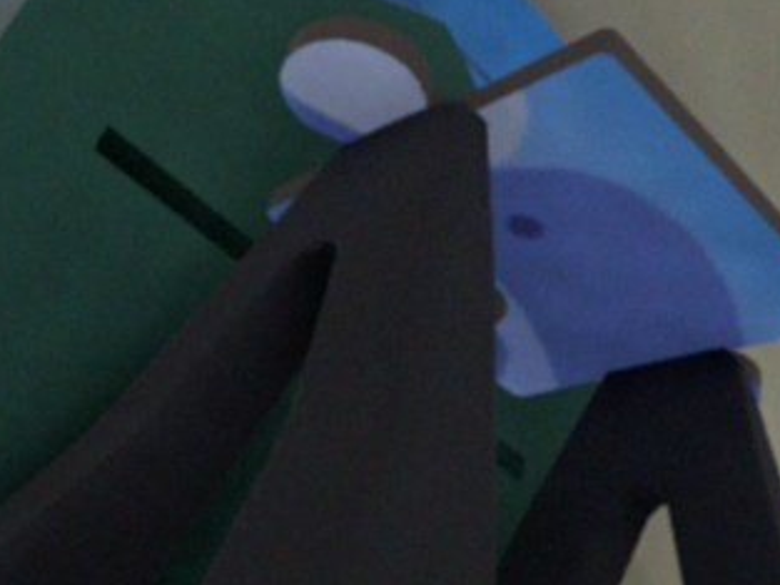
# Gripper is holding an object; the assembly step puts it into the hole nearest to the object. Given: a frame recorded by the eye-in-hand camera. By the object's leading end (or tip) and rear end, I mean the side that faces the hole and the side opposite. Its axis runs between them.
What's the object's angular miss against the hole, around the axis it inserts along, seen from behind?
4 degrees counterclockwise
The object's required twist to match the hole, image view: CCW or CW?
CW
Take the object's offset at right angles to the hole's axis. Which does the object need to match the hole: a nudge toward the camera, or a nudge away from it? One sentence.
It needs a nudge toward the camera.
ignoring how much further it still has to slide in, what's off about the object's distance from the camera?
it's too far
